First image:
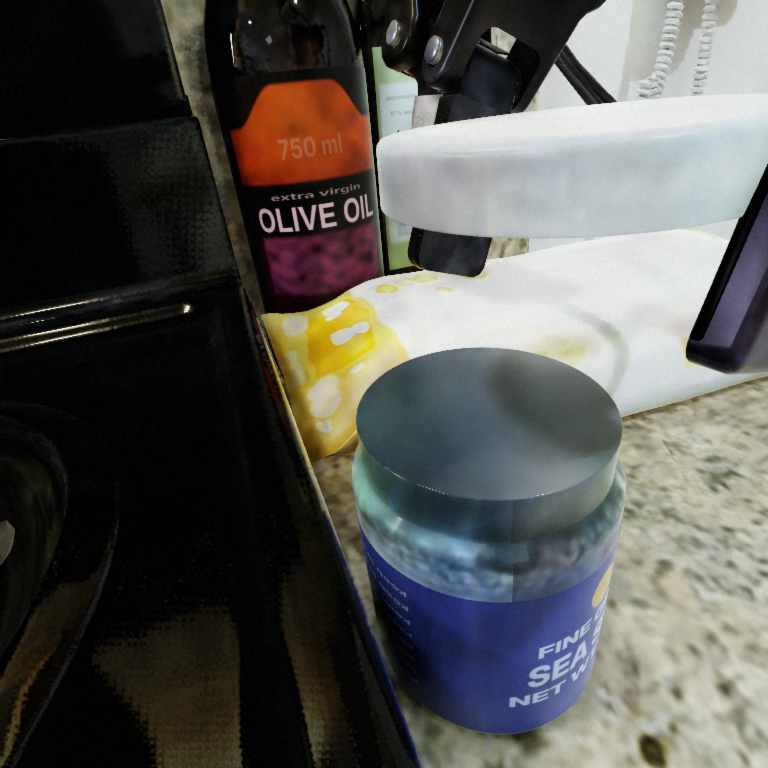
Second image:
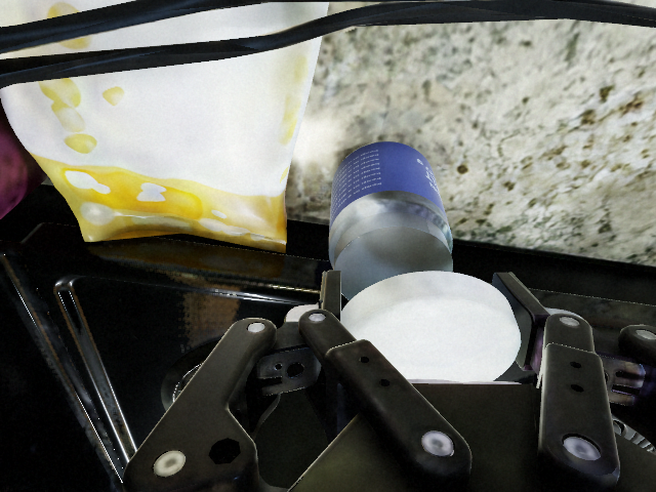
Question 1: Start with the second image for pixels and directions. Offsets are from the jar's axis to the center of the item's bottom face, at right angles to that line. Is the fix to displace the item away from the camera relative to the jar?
Yes
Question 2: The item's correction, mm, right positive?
-8.3 mm
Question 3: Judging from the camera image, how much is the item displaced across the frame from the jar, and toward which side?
8.3 mm toward the right
